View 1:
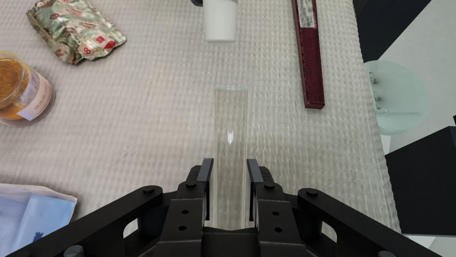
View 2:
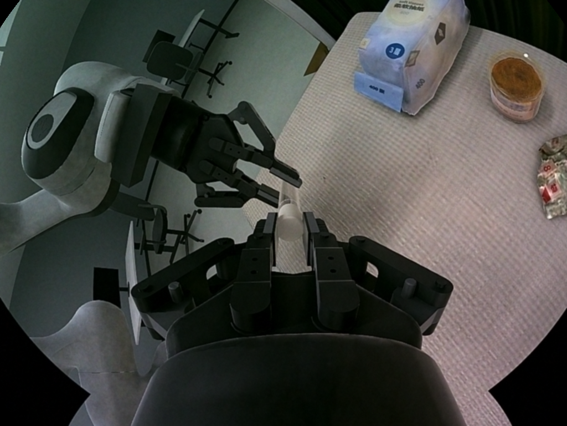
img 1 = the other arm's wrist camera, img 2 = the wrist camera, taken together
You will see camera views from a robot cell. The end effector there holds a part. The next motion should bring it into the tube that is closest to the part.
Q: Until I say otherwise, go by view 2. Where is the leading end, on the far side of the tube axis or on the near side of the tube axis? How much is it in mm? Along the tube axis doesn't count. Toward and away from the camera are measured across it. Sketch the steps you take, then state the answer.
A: View 2: leading end at [289, 212], tube at [289, 209]
View 1: leading end at [220, 42], tube at [231, 86]
Let g be the gap along the axis, d the offset away from view 2's camera, and s the offset to the right in view 2
s ≈ 0.3 mm
In view 2 it looks 2.4 mm out along the axis: 0.38 g + 0.92 d = 2.4
In view 1 it looks 23.5 mm out along the axis: 1.0 g + 0.03 d + 0.06 s = 23.5
Solving: g = 23.7 mm, d = -7.2 mm
So: 7.2 mm to the near side
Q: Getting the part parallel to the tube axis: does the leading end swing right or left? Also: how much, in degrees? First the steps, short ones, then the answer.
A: Leading end at [289, 212]
30 mm back along its center line: [290, 230]
If it were straight, that would be at [289, 230]
The difference has a component of 0.3 px right
At about 1.47 px/mm, that's 0.3 / 1.47 = 0.2 mm
Its tail end leans asin(0.2 / 30) = 0° that way
So: 0°
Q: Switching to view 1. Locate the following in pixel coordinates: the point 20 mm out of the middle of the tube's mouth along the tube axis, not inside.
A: [232, 50]
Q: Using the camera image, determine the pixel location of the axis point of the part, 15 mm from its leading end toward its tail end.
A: [220, 12]
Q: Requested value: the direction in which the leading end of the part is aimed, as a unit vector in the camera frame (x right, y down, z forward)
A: [-0.01, 0.97, 0.23]
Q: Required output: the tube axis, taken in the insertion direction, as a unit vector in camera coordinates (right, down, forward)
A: [-0.02, 0.97, 0.23]
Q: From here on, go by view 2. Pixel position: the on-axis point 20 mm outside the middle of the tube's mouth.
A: [289, 218]
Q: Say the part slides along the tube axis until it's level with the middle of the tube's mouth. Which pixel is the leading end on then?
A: [289, 202]
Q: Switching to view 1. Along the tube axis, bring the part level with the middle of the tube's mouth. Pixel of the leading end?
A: [220, 87]
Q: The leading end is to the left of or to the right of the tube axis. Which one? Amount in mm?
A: 6.4 mm left
